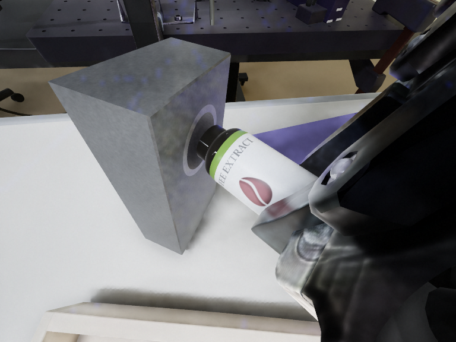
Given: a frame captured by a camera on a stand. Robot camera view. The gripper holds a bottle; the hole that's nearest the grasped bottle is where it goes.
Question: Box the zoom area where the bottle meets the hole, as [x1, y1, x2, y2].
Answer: [180, 60, 360, 240]
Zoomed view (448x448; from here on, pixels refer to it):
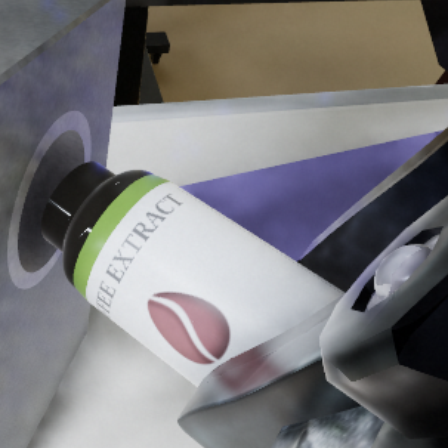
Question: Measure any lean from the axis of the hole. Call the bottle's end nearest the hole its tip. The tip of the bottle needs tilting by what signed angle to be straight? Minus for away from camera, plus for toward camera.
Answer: +11°
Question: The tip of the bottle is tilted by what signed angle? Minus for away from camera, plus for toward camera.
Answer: -11°
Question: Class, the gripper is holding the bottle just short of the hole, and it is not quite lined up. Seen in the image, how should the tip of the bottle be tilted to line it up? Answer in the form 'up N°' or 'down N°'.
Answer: down 15°
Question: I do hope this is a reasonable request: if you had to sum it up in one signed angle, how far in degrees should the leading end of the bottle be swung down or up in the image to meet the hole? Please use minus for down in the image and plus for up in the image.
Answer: -15°
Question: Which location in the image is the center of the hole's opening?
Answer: [54, 203]
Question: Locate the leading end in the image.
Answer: [73, 203]
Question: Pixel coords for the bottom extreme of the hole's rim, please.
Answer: [32, 272]
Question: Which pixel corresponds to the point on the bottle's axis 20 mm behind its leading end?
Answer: [166, 268]
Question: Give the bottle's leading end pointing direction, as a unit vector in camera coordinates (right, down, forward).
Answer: [-0.77, -0.57, 0.29]
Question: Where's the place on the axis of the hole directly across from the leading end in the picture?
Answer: [74, 210]
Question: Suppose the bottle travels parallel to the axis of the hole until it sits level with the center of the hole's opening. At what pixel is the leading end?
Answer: [53, 196]
